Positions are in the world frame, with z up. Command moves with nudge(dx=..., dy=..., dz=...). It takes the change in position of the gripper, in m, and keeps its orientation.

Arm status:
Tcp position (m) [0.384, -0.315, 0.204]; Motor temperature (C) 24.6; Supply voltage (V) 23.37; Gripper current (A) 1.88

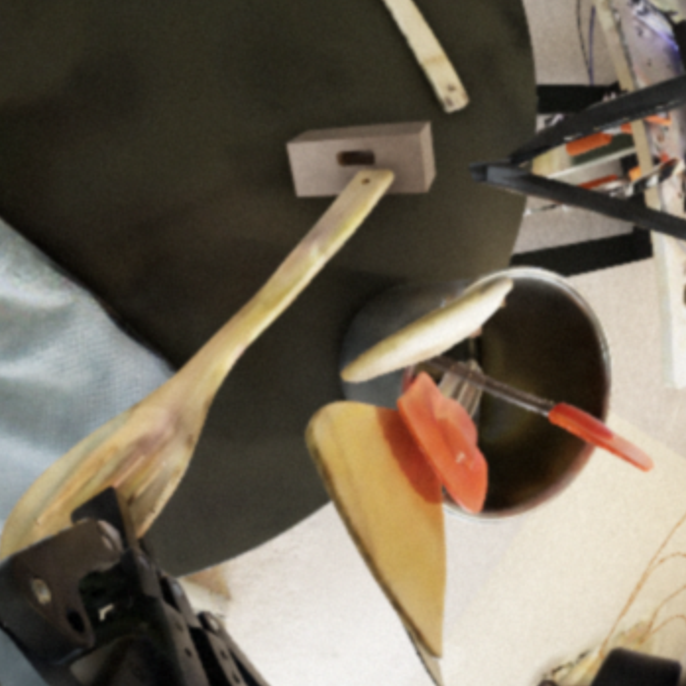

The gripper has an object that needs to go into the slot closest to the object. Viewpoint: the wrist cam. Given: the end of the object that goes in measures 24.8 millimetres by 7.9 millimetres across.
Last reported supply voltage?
23.37 V

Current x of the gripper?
0.384
